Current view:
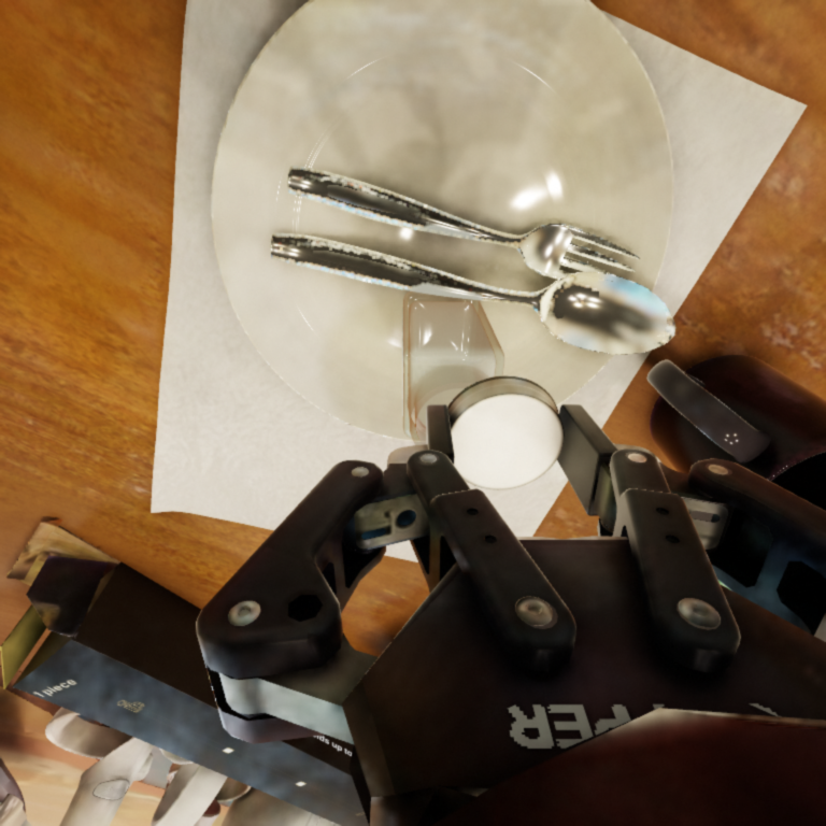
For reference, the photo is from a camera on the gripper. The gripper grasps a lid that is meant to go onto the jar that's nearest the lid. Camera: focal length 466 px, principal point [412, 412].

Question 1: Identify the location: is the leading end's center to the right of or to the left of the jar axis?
Right

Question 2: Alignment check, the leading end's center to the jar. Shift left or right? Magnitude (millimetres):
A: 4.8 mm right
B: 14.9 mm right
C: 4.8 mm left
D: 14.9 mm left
D

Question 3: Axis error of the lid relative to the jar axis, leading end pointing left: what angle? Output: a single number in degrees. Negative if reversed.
0

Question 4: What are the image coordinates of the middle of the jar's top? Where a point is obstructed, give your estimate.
[457, 425]

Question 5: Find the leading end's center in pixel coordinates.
[499, 427]

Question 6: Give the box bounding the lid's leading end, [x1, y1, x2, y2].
[440, 374, 558, 474]

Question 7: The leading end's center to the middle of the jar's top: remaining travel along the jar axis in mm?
6.3 mm

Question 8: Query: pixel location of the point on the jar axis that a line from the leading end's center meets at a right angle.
[459, 434]

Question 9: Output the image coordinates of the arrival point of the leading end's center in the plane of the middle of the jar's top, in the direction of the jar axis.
[496, 418]
